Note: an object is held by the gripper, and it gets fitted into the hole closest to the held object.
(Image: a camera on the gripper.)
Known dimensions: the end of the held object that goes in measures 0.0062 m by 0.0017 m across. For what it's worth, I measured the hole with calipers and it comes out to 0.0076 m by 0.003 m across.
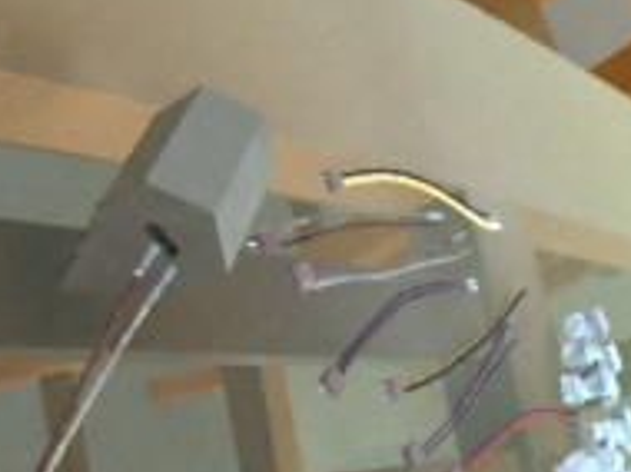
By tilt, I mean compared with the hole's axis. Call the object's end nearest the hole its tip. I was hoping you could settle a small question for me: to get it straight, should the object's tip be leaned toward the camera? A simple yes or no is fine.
No
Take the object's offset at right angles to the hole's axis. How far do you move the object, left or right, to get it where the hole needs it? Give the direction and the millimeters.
1.6 mm left
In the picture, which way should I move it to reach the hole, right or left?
left
